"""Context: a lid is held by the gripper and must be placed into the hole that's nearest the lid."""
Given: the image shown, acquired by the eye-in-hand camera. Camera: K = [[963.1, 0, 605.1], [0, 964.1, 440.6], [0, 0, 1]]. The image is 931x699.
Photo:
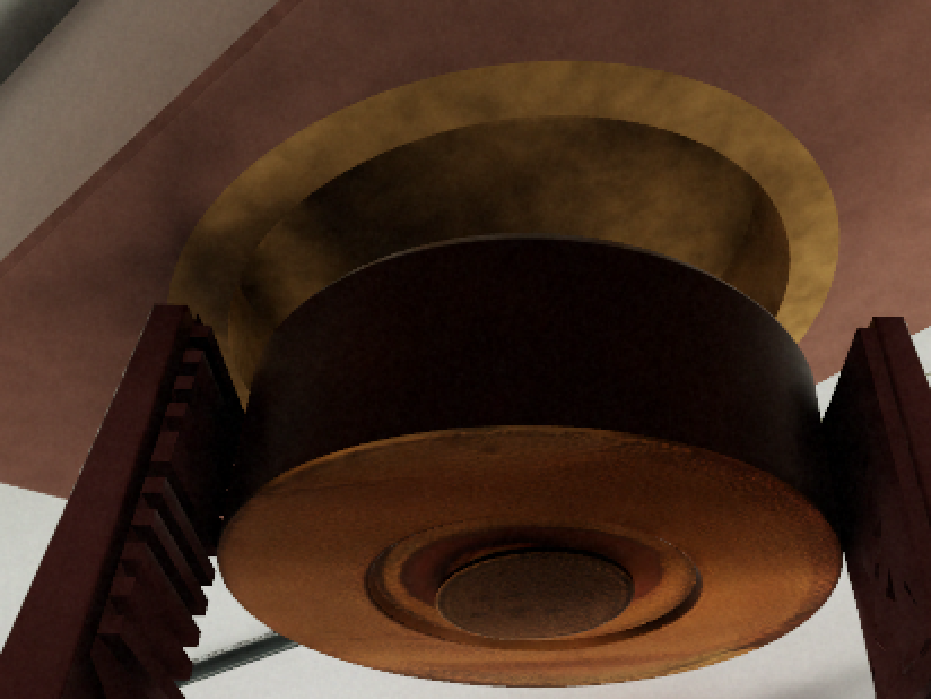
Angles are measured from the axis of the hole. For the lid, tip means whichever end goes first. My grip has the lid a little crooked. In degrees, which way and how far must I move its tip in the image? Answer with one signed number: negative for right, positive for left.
10.8°
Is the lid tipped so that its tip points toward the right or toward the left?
Its tip points toward the right.
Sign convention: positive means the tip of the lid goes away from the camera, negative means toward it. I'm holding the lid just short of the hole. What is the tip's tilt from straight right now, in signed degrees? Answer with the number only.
3.4
